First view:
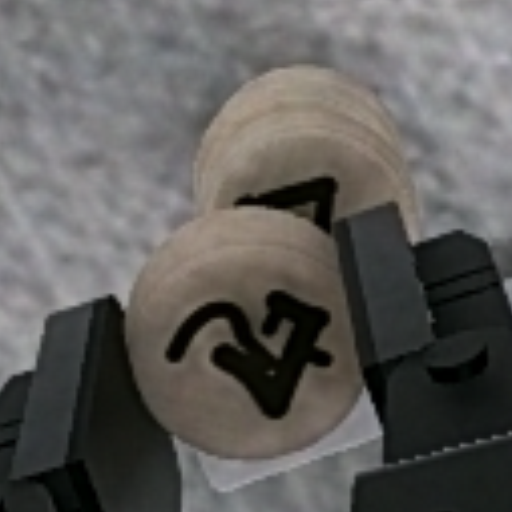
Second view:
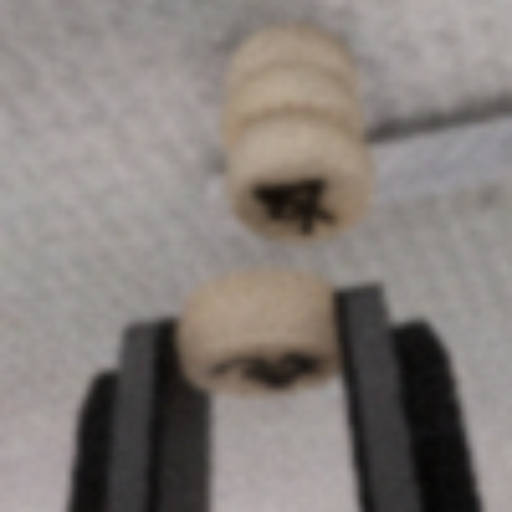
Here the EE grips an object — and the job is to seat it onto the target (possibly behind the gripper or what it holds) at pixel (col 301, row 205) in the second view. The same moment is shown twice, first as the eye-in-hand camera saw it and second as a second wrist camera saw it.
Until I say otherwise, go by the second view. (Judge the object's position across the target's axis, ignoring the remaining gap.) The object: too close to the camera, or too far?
Too far
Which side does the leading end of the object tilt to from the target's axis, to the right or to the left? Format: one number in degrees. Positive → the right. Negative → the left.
-1.7
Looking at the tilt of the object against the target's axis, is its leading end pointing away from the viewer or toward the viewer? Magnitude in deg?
Toward, 7.3°
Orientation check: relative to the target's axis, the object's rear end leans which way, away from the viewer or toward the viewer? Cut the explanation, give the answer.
Away
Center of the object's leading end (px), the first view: (248, 306)
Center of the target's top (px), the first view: (309, 235)
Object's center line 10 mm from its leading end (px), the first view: (251, 354)
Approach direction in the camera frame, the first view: [0.04, -0.14, 0.99]
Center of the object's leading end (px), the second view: (262, 299)
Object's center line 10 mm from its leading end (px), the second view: (266, 365)
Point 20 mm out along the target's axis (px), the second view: (309, 315)
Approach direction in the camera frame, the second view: [-0.04, -0.72, 0.69]
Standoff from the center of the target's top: 16.3 mm
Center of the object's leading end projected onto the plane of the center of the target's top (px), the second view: (260, 212)
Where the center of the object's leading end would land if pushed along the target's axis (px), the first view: (250, 254)
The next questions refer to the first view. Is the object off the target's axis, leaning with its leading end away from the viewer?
No
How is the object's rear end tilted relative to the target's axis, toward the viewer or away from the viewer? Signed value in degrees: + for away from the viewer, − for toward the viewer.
7.0
